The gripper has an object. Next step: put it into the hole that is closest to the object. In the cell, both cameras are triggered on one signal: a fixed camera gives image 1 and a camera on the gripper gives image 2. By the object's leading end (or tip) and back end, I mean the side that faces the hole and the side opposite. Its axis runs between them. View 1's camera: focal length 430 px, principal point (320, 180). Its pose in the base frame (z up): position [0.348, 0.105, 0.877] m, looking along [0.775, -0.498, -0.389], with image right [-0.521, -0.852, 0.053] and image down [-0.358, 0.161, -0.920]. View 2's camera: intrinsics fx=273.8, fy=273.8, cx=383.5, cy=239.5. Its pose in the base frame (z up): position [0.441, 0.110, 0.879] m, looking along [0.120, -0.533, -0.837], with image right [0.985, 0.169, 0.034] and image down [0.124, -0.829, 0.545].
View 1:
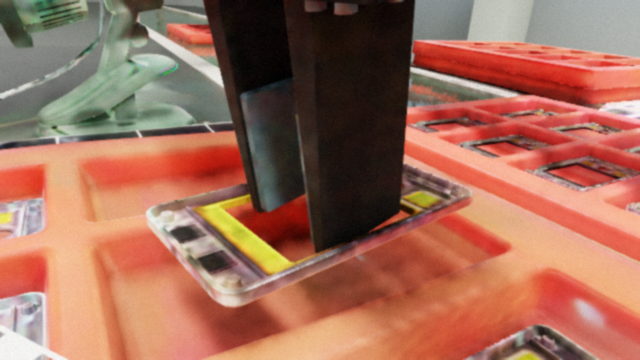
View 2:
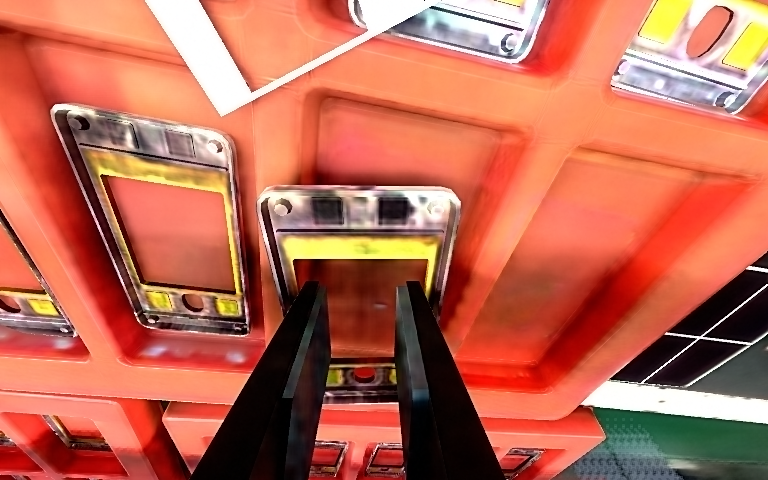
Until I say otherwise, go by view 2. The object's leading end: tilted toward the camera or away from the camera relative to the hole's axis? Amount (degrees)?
0 degrees

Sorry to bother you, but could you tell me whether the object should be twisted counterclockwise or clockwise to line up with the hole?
Clockwise

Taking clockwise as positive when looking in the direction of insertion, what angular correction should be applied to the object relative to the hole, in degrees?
9°

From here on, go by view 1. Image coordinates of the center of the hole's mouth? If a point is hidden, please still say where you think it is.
(309, 245)

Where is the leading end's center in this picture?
(324, 213)

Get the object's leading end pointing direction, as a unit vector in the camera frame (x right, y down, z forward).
[-0.06, 0.92, 0.39]

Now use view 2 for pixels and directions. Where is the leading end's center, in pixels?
(363, 317)

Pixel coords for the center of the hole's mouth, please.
(380, 287)

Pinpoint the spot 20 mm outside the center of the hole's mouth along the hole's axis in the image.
(382, 330)

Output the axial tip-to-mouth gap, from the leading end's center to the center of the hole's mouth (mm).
15 mm

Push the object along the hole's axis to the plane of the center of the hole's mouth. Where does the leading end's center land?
(364, 287)

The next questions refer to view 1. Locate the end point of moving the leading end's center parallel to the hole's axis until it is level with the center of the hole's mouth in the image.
(321, 253)
